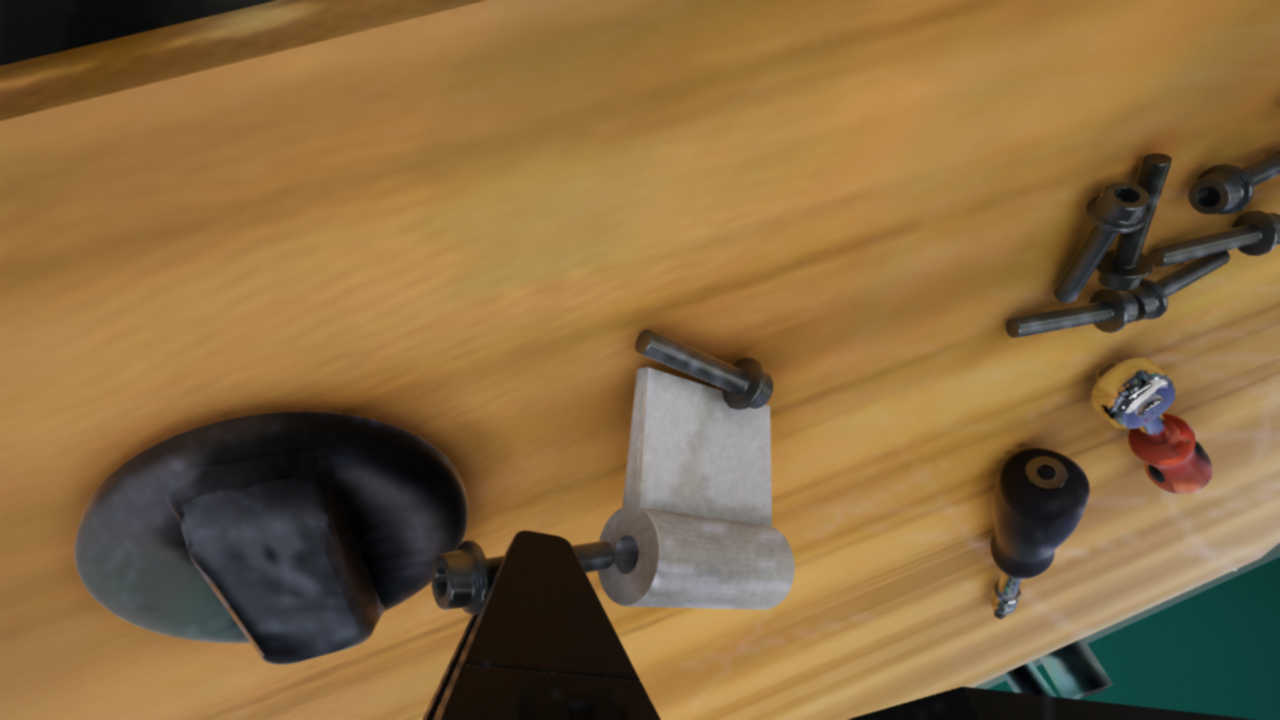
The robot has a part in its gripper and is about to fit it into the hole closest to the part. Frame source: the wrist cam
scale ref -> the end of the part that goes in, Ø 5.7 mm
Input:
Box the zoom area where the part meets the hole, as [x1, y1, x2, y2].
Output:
[550, 480, 660, 590]
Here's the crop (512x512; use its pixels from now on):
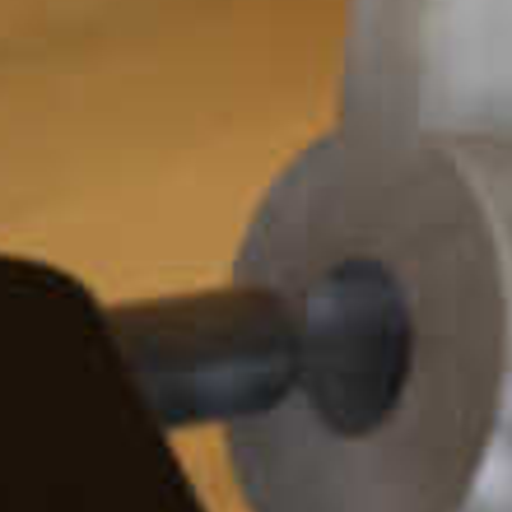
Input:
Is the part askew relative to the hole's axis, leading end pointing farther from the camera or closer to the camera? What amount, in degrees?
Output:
closer, 3°
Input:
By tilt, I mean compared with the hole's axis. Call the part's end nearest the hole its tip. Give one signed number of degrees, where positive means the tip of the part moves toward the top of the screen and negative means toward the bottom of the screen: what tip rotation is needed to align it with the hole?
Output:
-11
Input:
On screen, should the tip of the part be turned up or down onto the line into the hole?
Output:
down
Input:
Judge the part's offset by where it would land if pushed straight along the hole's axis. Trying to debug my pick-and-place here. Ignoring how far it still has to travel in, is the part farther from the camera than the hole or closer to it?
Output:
Farther
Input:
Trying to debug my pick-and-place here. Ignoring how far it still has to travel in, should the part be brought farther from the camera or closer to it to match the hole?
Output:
Closer
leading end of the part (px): [265, 345]
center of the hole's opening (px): [355, 346]
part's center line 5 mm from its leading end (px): [174, 361]
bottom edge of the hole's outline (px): [347, 439]
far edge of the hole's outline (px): [299, 342]
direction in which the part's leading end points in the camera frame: [0.78, 0.04, 0.62]
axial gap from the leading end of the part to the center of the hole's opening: 2.1 mm
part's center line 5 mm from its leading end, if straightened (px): [178, 338]
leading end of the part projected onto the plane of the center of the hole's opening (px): [300, 348]
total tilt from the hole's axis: 12°
